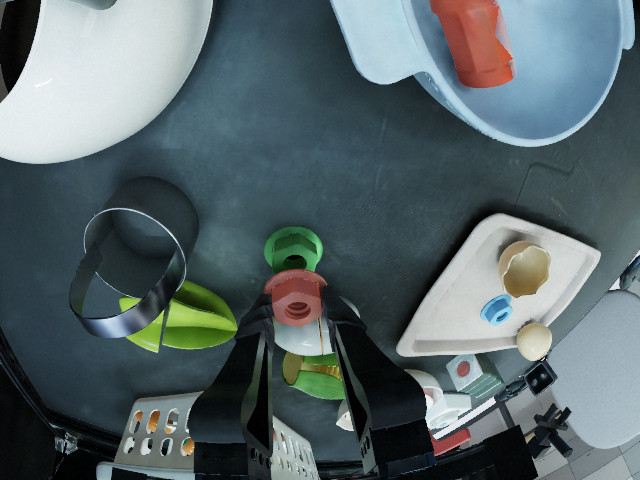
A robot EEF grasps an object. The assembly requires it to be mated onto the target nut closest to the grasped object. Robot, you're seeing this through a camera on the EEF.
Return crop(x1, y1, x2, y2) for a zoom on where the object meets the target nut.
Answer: crop(210, 210, 330, 330)
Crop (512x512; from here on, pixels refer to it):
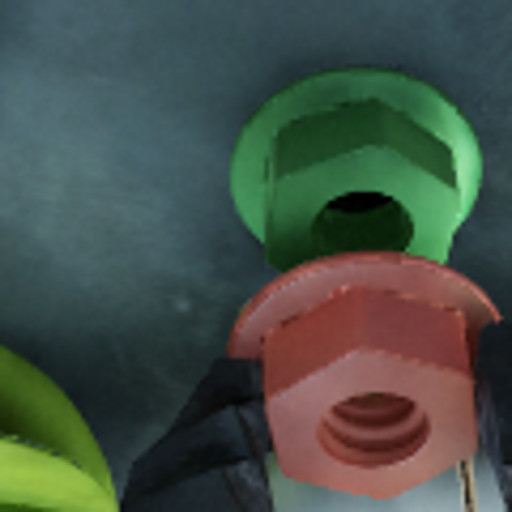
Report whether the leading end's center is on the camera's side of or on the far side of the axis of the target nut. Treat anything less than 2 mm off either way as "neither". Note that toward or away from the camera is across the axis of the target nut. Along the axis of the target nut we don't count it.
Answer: far side
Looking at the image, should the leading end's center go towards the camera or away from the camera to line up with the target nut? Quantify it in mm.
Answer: towards, 8 mm
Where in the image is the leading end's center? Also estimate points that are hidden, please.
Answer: (366, 352)
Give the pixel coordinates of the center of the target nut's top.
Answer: (362, 231)
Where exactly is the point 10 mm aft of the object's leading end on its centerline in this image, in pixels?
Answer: (372, 411)
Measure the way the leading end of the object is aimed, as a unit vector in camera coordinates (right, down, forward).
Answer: [-0.13, -0.57, 0.81]
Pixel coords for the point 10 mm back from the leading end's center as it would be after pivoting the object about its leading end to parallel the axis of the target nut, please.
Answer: (372, 412)
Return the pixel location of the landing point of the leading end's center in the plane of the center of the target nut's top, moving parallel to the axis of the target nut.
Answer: (358, 278)
